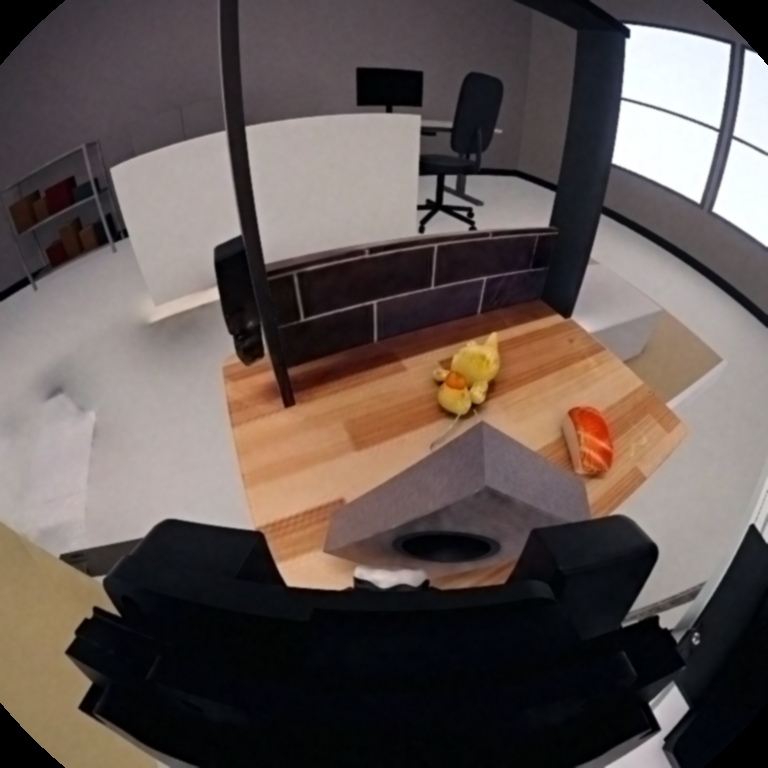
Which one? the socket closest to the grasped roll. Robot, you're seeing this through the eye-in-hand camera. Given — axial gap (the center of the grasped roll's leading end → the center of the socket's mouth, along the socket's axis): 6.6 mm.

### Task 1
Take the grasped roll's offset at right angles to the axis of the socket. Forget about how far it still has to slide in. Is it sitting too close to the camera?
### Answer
No

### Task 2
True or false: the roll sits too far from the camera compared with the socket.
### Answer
True

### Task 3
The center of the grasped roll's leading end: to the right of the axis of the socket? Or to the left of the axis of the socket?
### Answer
left

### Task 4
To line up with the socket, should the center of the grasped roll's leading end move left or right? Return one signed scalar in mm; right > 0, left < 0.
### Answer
+22.9

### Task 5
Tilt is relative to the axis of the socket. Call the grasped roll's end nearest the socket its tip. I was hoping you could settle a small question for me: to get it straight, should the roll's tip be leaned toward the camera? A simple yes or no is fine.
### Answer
No

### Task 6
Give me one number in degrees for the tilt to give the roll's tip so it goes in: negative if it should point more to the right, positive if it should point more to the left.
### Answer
-4°

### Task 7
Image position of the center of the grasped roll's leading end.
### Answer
[391, 566]

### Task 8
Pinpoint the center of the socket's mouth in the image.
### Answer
[446, 549]

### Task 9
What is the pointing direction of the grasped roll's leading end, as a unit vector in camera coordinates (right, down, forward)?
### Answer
[0.04, -0.88, 0.47]

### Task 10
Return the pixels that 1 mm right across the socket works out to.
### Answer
2.4

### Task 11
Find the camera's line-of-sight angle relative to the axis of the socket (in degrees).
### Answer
73

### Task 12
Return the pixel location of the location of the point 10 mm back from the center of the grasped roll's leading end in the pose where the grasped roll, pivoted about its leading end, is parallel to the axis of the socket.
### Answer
[388, 587]

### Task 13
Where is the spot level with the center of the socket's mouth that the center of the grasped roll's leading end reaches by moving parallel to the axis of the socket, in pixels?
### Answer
[393, 552]
